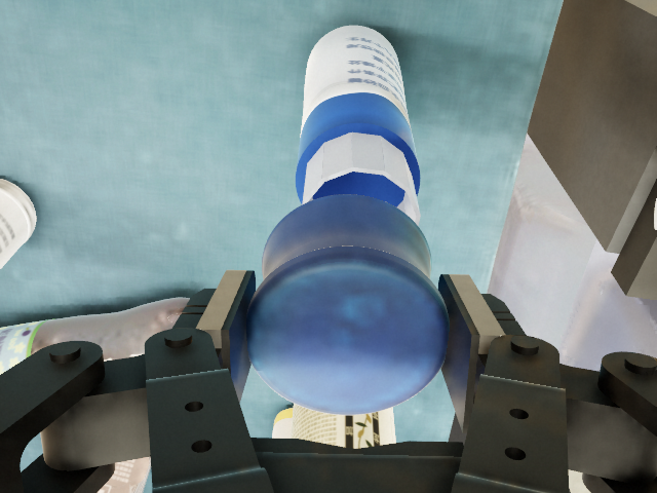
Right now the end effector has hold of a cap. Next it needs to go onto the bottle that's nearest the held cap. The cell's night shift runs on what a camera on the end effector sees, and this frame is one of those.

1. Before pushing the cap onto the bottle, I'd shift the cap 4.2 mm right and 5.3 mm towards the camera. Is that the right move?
No. That move goes the wrong way. Shift the cap 4.2 mm right and 5.3 mm away from the camera. Then push it straight on.
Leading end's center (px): (346, 268)
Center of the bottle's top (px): (359, 222)
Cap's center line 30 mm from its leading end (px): (346, 340)
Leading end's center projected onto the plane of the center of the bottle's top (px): (346, 208)
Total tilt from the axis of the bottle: 1 deg
